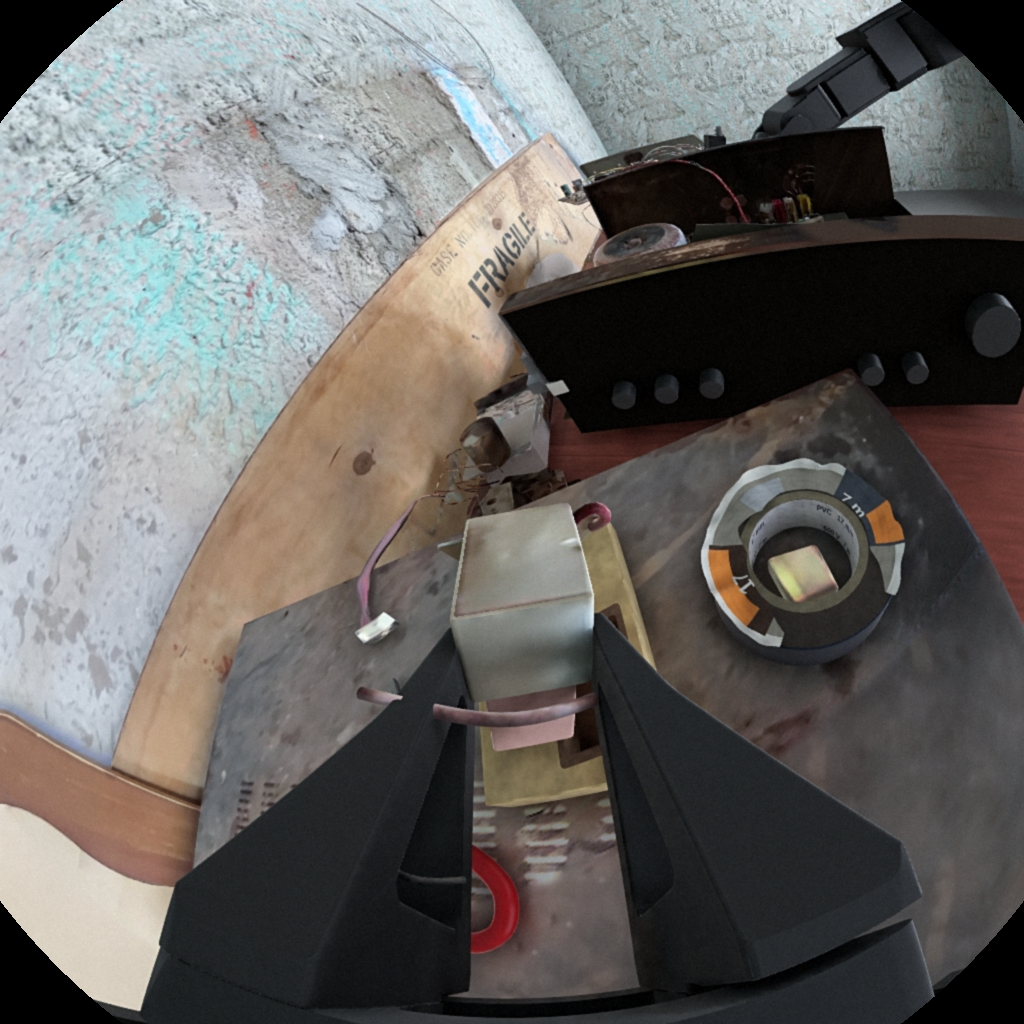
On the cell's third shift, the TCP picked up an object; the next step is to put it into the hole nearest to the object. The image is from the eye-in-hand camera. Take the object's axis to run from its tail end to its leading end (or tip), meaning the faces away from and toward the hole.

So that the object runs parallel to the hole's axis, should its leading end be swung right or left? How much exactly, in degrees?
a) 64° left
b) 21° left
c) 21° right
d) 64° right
c
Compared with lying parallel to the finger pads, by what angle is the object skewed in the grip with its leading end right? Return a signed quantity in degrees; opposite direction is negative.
0
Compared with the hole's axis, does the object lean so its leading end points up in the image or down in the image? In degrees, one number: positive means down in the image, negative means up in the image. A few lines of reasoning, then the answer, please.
Leading end at (531, 694)
30 mm back along its center line: (521, 618)
If it were straight, that would be at (472, 662)
The difference has a component of 41.8 px up in the image
At about 3.81 px/mm, that's 41.8 / 3.81 = 11.0 mm
Its tail end leans asin(11.0 / 30) = 22° that way, so its leading end points down in the image
So: 22
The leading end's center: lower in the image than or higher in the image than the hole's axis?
lower
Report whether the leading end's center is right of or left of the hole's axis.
left
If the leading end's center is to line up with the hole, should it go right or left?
right
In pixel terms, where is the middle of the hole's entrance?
(592, 683)
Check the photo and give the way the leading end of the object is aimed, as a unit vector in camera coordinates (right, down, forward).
[0.12, 0.88, 0.47]
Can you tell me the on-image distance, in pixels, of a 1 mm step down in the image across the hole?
3.2
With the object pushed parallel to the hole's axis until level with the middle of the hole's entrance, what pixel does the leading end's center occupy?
(546, 702)
